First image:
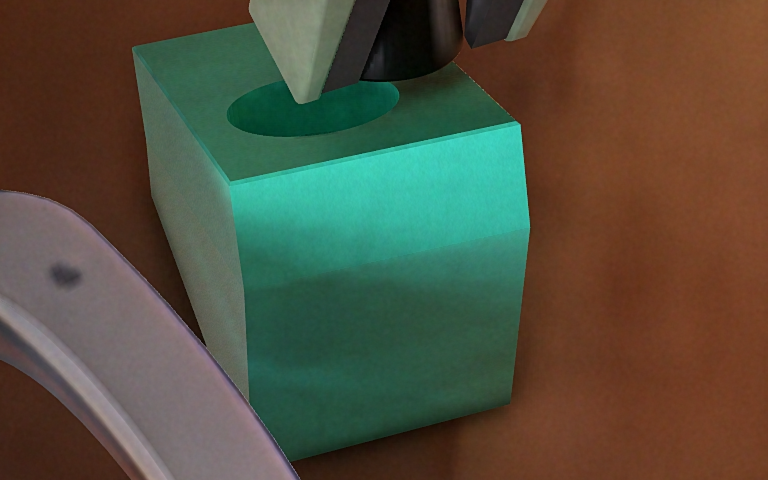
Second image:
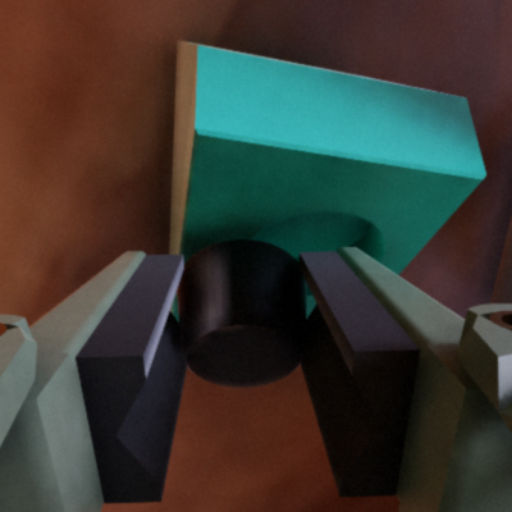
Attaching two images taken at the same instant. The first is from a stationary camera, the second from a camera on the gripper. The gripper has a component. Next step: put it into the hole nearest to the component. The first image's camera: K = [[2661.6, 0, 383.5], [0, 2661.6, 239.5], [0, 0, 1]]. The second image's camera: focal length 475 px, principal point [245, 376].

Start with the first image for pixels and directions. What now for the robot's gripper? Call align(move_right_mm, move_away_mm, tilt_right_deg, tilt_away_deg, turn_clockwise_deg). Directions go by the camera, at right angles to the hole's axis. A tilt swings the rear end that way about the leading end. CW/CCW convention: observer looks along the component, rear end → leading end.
align(-14.8, -7.3, -3, 9, 0)
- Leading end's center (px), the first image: [386, 45]
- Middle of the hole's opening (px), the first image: [312, 104]
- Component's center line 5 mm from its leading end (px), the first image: [385, 21]
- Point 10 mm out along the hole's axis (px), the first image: [306, 53]
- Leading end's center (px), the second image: [241, 287]
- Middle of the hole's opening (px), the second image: [313, 258]
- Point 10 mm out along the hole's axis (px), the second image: [316, 296]
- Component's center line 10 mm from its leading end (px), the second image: [242, 322]
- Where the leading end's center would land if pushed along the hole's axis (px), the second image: [241, 260]
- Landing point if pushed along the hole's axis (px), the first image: [390, 81]
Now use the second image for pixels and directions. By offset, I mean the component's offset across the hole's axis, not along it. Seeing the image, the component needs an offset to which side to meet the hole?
The right
